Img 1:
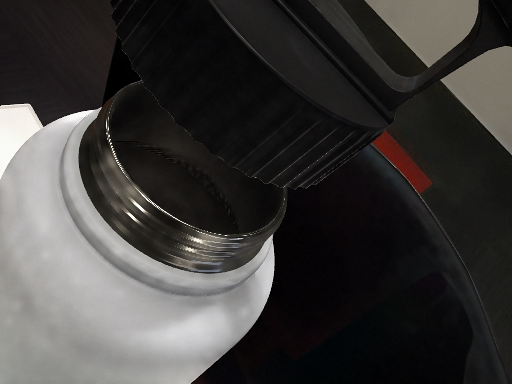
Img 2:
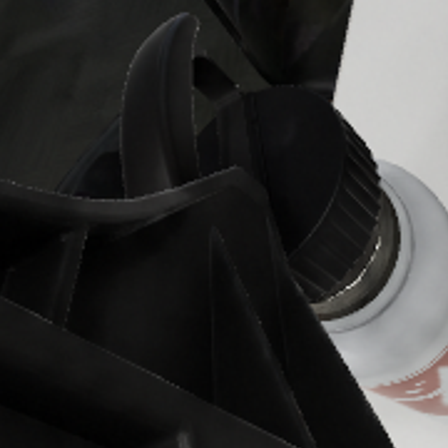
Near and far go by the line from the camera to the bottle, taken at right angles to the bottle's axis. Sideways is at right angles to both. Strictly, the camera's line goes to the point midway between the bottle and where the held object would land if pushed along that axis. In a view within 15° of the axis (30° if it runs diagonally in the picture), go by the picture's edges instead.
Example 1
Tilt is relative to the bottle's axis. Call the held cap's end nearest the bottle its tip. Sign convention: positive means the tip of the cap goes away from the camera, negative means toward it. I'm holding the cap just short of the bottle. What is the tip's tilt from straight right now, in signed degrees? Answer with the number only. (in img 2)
-9
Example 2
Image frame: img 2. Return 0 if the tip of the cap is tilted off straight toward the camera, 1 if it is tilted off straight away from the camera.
0
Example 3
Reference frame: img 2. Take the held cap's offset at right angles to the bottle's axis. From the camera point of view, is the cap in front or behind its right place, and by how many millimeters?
In front, 6.7 mm
